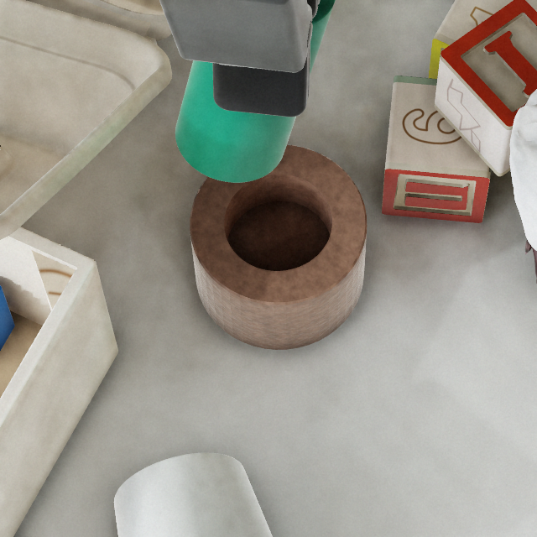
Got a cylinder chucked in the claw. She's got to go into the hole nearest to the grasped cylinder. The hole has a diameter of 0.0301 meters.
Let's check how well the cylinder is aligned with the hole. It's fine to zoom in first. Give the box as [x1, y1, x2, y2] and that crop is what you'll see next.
[60, 40, 350, 330]
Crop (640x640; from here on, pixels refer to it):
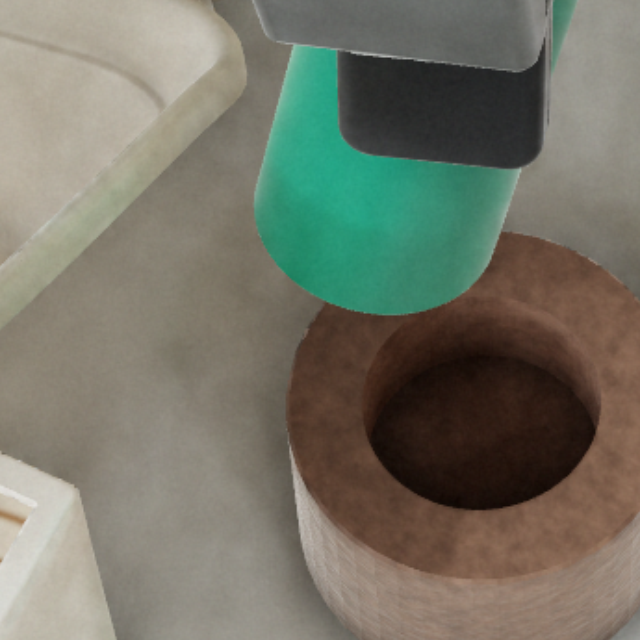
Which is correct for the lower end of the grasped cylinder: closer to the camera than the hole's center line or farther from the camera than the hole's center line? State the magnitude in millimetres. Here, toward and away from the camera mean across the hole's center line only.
farther, 1 mm
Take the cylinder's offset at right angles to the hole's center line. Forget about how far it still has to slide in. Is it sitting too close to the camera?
No
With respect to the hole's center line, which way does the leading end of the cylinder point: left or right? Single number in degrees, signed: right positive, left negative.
-12
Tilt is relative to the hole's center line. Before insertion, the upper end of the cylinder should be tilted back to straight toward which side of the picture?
Left
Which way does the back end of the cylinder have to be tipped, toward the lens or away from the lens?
Toward the lens
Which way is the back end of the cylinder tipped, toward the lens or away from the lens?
Away from the lens
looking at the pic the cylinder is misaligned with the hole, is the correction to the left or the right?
to the right
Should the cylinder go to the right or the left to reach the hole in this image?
The right
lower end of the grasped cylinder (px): (375, 218)
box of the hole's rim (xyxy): [362, 296, 600, 509]
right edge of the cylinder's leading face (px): (496, 228)
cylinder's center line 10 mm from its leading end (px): (390, 165)
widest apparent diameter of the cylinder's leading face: 246 px
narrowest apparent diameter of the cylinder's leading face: 189 px
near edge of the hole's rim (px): (487, 512)
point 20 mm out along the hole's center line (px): (479, 332)
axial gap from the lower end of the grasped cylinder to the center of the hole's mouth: 49 mm
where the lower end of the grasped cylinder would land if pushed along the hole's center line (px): (388, 396)
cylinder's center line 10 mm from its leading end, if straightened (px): (372, 178)
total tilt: 16°
